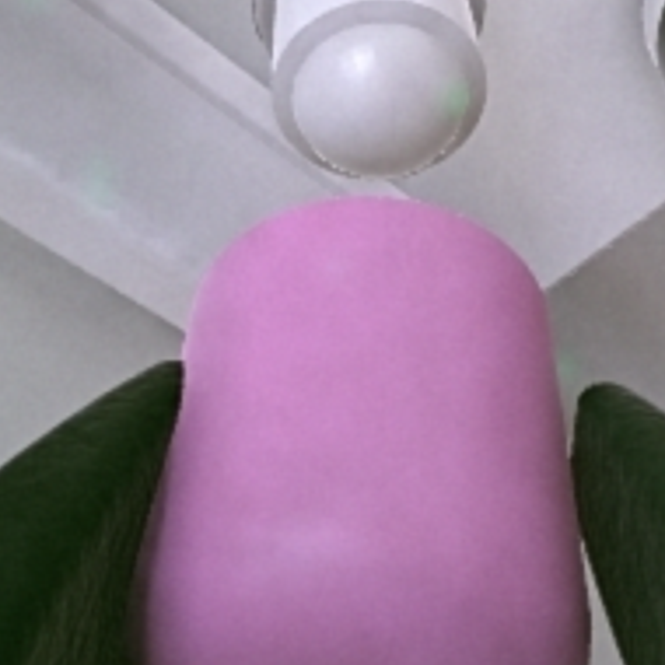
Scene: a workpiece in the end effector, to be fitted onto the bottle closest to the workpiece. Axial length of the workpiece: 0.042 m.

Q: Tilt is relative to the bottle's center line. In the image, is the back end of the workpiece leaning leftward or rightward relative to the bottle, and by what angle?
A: Leftward, 4°
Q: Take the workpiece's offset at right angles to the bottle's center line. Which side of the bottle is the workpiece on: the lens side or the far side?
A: the lens side
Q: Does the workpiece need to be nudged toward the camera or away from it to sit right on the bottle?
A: Away from it
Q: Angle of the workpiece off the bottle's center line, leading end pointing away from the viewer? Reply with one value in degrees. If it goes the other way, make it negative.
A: 1
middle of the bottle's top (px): (384, 141)
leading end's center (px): (370, 336)
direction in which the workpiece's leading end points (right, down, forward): [0.00, -0.53, 0.85]
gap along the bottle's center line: 36.4 mm
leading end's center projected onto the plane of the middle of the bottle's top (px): (357, 133)
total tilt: 5°
